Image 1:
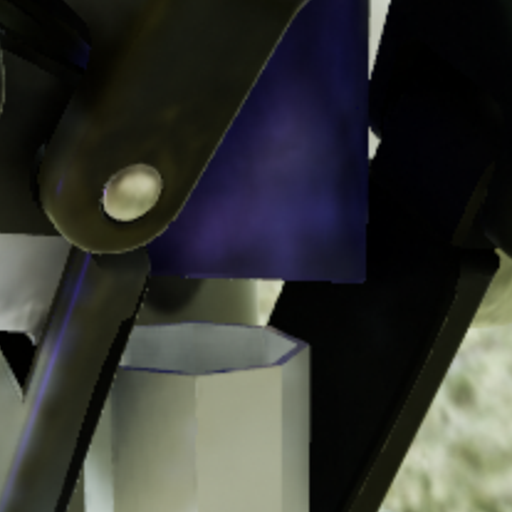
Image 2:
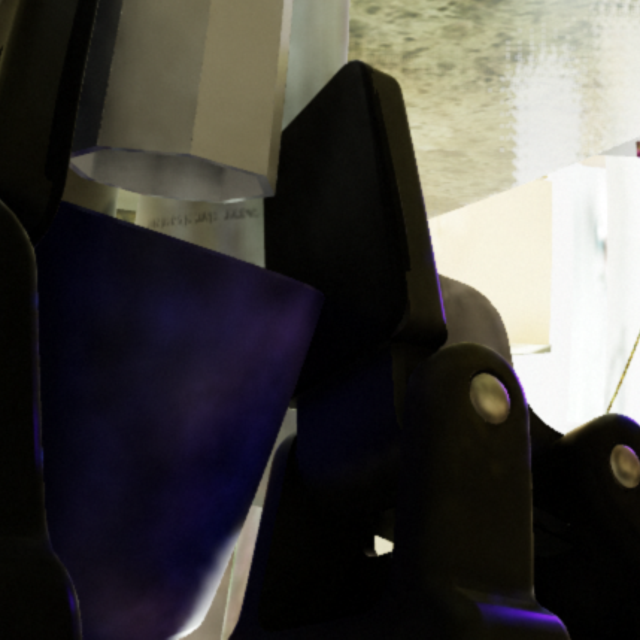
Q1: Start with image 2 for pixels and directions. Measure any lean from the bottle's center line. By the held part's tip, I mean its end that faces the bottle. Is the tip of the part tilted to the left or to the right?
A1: The tip is tilted to the right.
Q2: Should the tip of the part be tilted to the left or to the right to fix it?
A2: The tip should be tilted to the left.
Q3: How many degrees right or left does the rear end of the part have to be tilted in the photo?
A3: 11° right.
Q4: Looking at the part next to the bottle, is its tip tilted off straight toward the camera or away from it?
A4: Its tip is tilted off toward the camera.
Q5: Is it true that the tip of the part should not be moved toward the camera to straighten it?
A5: Yes
